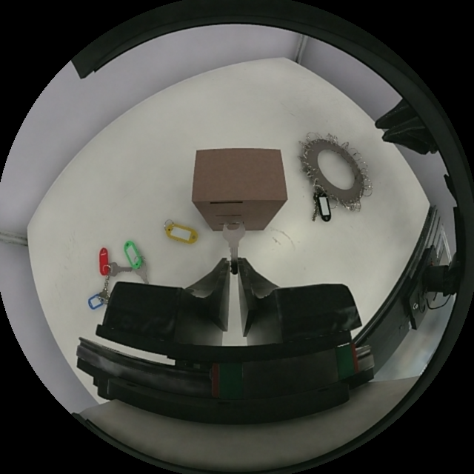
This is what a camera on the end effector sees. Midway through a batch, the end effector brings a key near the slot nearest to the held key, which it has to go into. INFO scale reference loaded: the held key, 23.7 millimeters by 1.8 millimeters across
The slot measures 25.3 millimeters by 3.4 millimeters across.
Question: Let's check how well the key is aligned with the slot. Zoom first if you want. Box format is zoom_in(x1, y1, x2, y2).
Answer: zoom_in(200, 180, 300, 280)
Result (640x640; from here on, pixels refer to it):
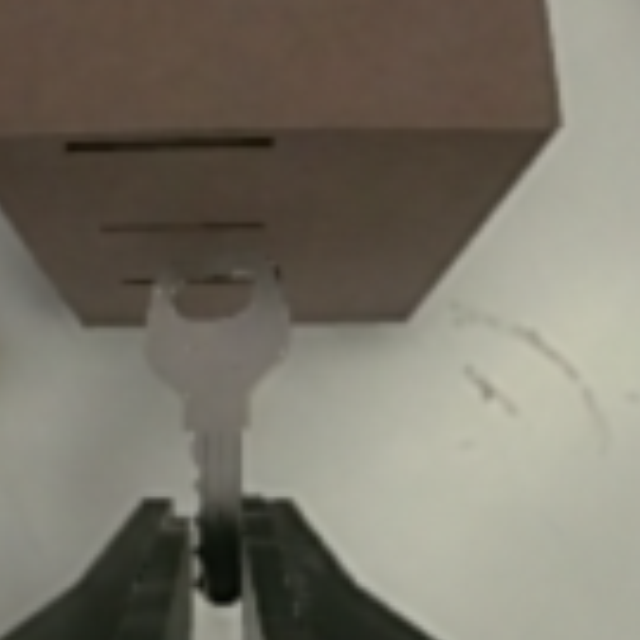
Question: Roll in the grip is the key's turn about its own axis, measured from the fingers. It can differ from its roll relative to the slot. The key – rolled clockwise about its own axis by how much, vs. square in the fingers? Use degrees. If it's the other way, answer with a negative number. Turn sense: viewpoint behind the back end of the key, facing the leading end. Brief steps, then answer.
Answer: Across its leading end, its midline runs from (161, 265) to (270, 250)
Square in the fingers, that would run from (152, 259) to (276, 257)
So it's rolled about 27° counterclockwise
=> -27
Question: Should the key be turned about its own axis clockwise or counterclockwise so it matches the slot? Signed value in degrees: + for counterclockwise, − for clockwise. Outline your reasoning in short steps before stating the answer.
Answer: Across its leading end, its midline runs from (161, 265) to (270, 250)
Matched to the slot, that would run from (152, 259) to (276, 257)
So it's rolled about 27° counterclockwise
=> -27
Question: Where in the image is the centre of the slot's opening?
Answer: (181, 227)
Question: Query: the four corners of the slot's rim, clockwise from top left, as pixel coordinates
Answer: (96, 225), (265, 222), (264, 228), (98, 232)
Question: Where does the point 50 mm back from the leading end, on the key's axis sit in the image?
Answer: (218, 599)
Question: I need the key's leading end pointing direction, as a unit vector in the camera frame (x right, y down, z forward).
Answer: [-0.01, -0.99, 0.15]
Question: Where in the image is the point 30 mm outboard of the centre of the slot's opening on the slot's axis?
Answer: (182, 426)
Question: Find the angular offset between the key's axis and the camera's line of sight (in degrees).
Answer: 76°
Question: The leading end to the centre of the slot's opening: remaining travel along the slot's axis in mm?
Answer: 5.1 mm
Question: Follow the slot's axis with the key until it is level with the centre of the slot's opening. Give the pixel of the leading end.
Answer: (214, 225)
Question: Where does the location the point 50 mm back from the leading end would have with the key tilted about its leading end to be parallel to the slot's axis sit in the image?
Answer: (219, 599)
